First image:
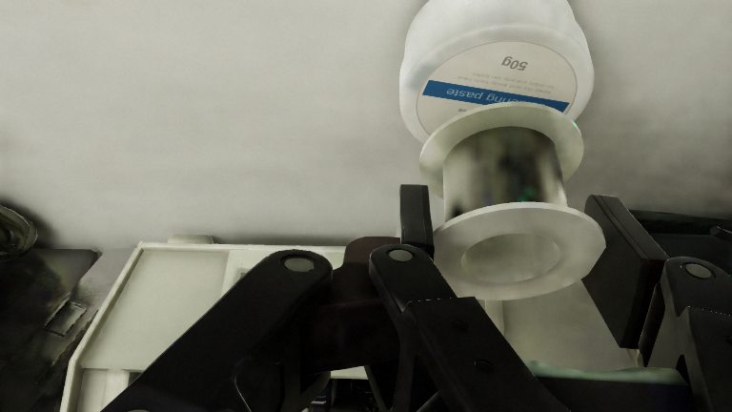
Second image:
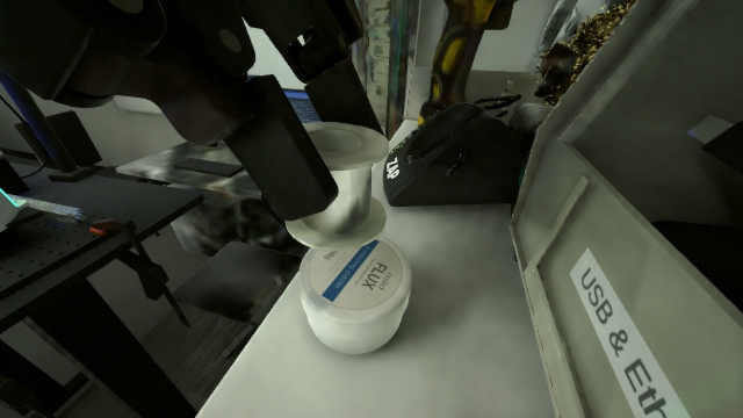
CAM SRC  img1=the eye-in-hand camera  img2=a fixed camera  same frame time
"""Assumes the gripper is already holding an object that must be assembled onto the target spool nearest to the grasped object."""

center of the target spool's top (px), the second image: [355, 266]
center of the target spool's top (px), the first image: [494, 101]
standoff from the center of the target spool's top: 30.2 mm
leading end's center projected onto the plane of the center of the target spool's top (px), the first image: [490, 83]
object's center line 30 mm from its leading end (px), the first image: [508, 251]
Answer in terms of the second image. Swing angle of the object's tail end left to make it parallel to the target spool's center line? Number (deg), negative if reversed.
1.1
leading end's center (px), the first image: [499, 158]
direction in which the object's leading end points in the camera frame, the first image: [0.04, -0.81, 0.59]
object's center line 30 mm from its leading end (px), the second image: [333, 147]
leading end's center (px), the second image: [336, 215]
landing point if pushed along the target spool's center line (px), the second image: [339, 265]
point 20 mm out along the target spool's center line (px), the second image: [355, 234]
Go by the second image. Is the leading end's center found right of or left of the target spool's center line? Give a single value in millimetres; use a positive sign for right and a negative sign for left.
-7.7
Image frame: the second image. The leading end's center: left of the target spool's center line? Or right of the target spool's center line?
left
